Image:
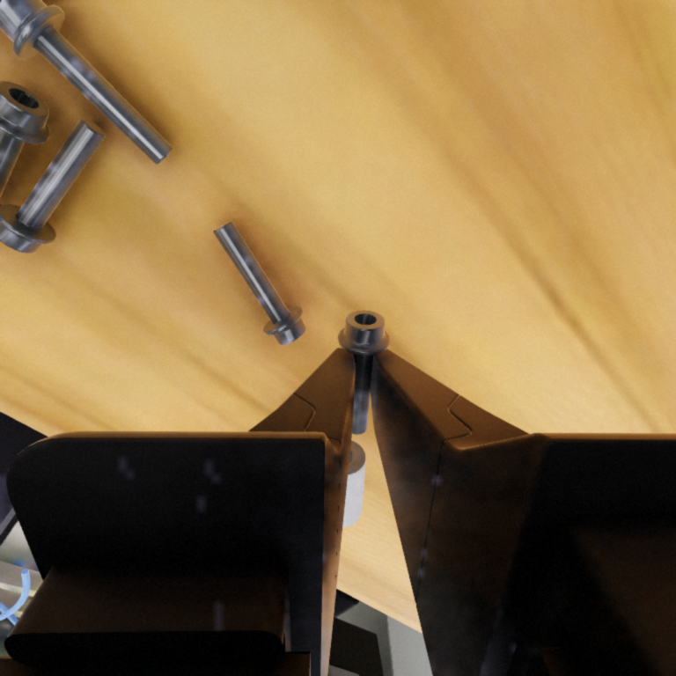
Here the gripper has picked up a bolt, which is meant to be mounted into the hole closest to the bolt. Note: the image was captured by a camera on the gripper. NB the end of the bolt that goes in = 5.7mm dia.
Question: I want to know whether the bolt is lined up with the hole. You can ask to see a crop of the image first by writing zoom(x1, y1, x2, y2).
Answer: zoom(280, 320, 460, 500)
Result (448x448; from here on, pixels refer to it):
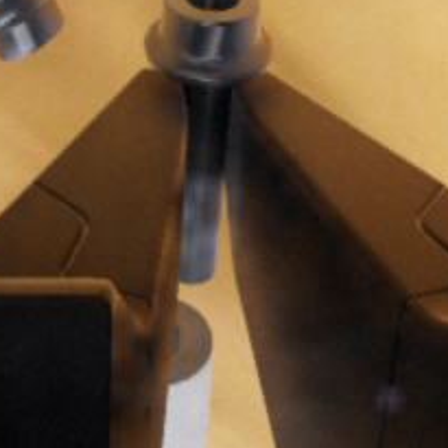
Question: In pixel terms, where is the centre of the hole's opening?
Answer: (154, 338)
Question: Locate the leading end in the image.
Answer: (191, 268)
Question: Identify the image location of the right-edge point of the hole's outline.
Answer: (183, 340)
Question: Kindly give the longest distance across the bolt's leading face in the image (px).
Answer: 50 px
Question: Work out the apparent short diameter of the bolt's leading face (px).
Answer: 35 px
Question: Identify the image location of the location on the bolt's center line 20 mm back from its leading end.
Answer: (202, 131)
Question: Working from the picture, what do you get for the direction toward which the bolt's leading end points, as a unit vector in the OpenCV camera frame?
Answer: [-0.03, 0.84, 0.54]
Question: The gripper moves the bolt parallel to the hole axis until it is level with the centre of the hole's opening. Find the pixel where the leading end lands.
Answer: (187, 329)
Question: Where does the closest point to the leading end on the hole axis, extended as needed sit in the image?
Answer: (156, 278)
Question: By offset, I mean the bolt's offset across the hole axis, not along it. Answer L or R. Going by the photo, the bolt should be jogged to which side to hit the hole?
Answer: L
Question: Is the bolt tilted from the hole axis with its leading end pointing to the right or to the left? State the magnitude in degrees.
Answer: Left, 1°
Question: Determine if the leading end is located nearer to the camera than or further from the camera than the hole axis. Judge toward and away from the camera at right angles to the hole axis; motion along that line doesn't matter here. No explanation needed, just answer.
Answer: Further
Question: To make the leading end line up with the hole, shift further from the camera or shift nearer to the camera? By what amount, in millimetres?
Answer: Nearer, 2 mm
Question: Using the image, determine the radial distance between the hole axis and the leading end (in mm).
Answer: 4 mm
